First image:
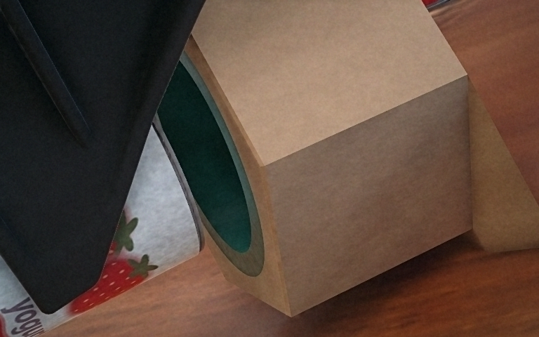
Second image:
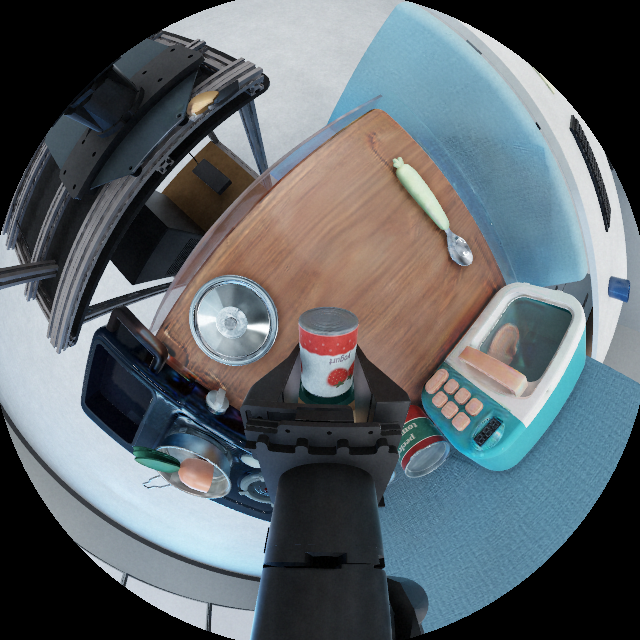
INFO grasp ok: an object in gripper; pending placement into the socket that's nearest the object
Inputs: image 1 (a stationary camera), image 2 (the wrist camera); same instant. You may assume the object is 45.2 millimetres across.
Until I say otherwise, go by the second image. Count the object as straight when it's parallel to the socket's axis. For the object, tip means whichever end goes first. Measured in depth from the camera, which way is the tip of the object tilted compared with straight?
Toward the camera
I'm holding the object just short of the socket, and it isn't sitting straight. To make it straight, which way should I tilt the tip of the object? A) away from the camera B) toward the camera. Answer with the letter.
A
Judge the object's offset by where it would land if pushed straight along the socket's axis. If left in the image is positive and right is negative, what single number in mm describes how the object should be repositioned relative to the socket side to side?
-0.7 mm
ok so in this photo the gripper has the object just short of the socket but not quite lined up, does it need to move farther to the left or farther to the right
farther to the right
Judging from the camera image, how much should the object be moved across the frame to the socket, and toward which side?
0.7 mm toward the right
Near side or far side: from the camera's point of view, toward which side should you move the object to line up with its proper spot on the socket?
Far side
